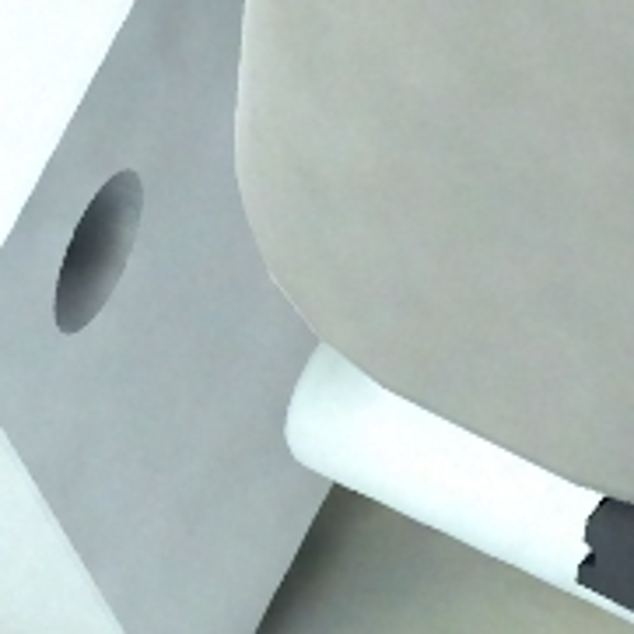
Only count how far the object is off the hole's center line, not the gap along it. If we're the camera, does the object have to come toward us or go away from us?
toward us
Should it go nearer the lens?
Yes
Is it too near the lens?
No
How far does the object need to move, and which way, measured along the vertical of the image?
2.8 mm toward the top
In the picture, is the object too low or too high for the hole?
It's too low in the picture.
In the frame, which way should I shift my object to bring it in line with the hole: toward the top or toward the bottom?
top
